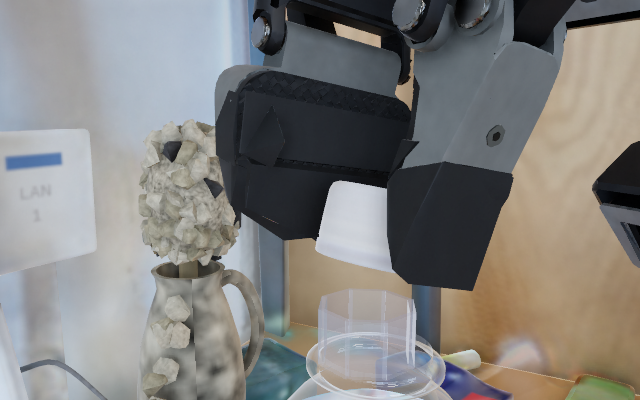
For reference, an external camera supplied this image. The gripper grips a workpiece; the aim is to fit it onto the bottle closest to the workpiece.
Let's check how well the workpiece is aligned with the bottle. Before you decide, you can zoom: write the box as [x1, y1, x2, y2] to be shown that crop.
[240, 180, 460, 400]
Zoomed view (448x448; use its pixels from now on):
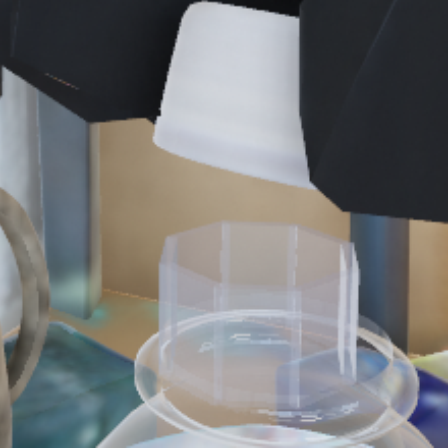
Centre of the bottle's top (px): [258, 252]
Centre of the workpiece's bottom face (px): [275, 168]
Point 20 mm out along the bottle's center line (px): [262, 87]
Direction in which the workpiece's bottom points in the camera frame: [-0.21, 0.98, 0.01]

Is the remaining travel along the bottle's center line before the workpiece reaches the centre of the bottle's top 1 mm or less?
No
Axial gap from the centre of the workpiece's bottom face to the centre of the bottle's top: 9.9 mm
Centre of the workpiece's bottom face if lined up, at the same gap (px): [260, 171]
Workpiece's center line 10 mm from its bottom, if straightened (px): [277, 85]
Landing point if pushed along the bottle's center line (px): [273, 248]

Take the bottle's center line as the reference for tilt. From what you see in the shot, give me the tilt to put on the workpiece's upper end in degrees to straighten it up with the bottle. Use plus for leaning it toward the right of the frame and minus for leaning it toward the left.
-11°

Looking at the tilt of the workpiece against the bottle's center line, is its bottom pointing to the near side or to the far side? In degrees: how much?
10° to the near side

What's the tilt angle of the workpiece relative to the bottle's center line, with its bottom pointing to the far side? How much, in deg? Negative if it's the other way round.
-10
